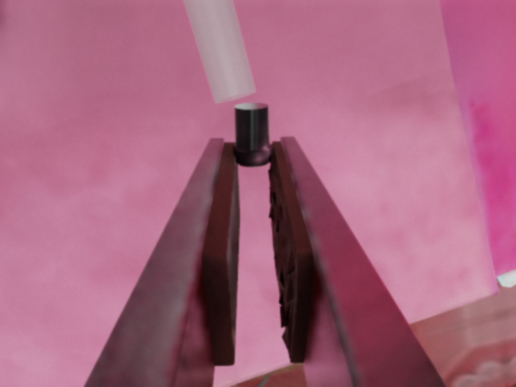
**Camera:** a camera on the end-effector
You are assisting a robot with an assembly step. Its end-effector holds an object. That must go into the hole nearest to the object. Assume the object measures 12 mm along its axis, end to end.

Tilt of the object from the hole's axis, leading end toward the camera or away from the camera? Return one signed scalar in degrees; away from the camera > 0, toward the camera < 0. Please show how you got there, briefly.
Leading end at (251, 105)
10 mm back along its center line: (252, 153)
If it were straight, that would be at (263, 152)
The difference has a component of 0.8 px away from the camera
At about 1.27 px/mm, that's 0.8 / 1.27 = 0.6 mm
Its tail end leans asin(0.6 / 10) = 3° that way, so its leading end points toward the camera
Final answer: -3
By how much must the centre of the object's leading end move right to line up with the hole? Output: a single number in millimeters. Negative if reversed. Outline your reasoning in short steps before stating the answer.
Leading end at (251, 105), hole at (235, 96)
Gap along the axis ≈ 1.8 mm
Pushed straight in, it lands at (248, 96)
Its miss has a component of 13.1 px right
Scale that way ≈ 4.73 px/mm
Offset = 13.1 / 4.73 = 2.8 mm
Final answer: -2.8
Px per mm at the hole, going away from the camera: 0.4
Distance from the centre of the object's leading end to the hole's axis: 8.1 mm
